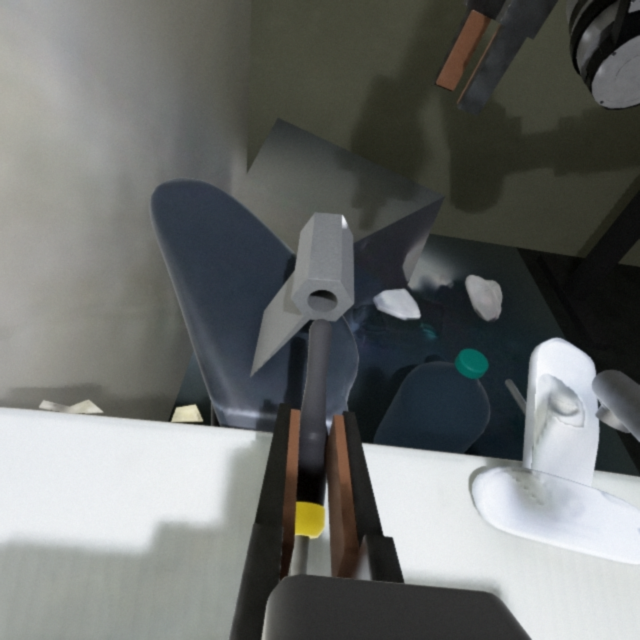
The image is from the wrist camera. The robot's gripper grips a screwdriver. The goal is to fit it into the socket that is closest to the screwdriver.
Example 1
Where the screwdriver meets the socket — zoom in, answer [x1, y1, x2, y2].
[230, 230, 390, 390]
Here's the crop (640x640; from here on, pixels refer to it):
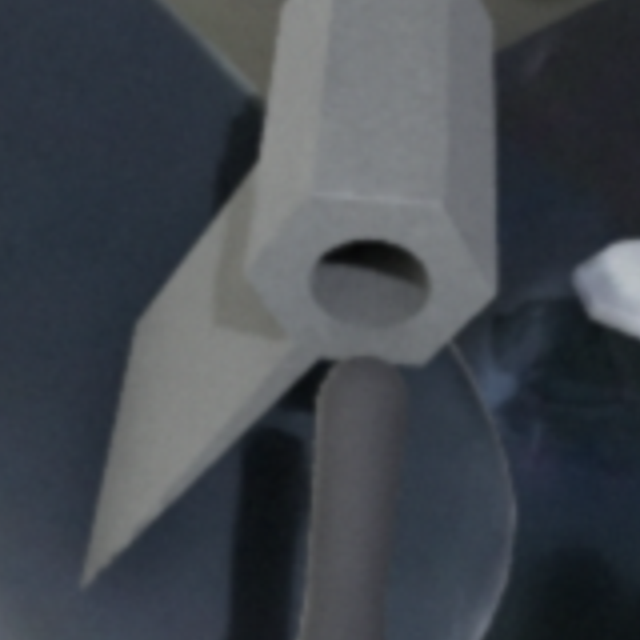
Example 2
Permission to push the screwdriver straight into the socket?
Not yet. Tilt the screwdriver's rear end 8 degrees toward the camera, pivoting on its leading end. Then slide it straight in.
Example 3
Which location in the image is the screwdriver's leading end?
(366, 367)
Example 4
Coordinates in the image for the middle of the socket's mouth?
(370, 285)
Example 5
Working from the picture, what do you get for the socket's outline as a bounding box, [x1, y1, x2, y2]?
[309, 239, 431, 329]
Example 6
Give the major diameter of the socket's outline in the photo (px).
122 px
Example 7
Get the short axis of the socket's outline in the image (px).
89 px
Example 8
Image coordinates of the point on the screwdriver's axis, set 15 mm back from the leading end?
(355, 492)
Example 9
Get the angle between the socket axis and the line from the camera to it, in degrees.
43 degrees
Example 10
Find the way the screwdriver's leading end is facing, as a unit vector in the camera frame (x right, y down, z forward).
[0.08, -0.80, 0.60]
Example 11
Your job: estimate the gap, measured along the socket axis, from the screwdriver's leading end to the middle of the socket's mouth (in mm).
12.1 mm
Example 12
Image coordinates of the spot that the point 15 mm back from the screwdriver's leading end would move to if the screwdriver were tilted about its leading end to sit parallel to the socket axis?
(359, 480)
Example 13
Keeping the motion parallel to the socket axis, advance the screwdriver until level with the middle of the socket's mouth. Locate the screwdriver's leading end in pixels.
(372, 286)
